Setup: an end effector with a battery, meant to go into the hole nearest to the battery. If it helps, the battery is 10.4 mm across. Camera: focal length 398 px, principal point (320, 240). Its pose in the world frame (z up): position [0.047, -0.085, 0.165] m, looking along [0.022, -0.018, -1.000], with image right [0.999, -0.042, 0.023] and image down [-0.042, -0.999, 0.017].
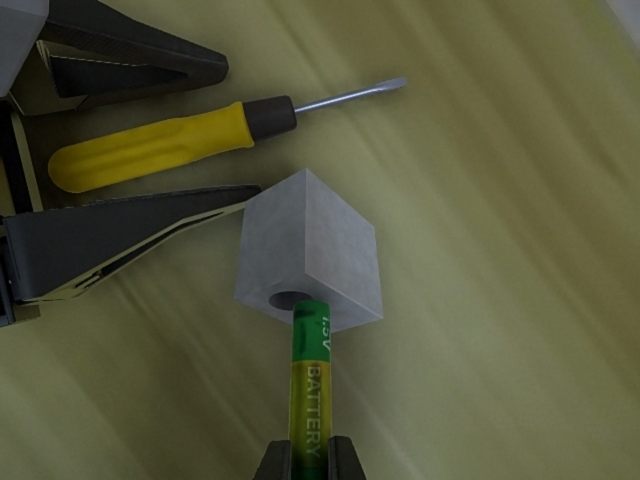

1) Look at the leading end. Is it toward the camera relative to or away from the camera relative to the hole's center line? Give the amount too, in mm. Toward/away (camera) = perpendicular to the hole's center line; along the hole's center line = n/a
Toward, 1.8 mm
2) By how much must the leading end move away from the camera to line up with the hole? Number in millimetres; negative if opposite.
1.8
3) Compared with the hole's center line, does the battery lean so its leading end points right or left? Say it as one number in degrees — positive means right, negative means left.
0
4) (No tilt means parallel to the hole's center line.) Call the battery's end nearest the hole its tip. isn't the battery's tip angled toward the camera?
yes
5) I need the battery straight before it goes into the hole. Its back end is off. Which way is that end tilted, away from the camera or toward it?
Away from the camera.
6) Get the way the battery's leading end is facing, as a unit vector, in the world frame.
[0.05, 0.86, -0.50]
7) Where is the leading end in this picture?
(311, 305)
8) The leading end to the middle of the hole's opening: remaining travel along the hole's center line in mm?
2.1 mm
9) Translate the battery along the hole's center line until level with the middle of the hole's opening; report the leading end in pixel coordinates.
(311, 299)
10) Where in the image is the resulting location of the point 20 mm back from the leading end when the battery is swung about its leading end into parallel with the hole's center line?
(311, 379)
